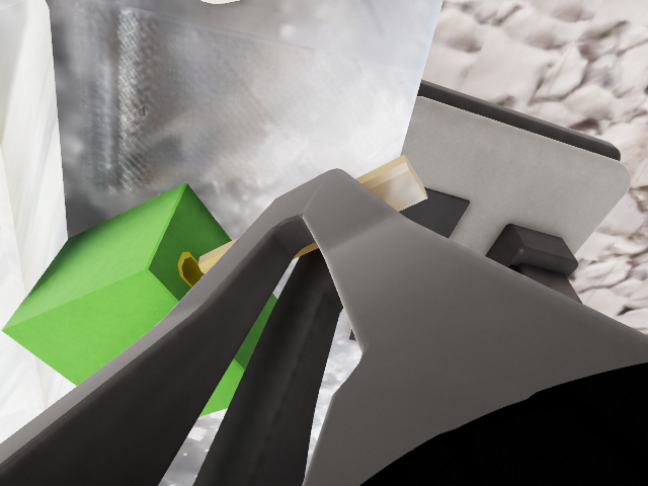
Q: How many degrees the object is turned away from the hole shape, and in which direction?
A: 9° counterclockwise
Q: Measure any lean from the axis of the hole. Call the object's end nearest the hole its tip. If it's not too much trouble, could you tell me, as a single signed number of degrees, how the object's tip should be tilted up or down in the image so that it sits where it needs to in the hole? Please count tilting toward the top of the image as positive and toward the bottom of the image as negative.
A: +3°
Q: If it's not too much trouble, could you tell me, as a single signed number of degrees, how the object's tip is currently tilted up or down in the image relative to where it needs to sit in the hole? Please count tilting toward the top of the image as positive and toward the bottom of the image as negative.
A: -3°
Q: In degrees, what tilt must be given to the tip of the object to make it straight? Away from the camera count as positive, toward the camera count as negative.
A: -5°
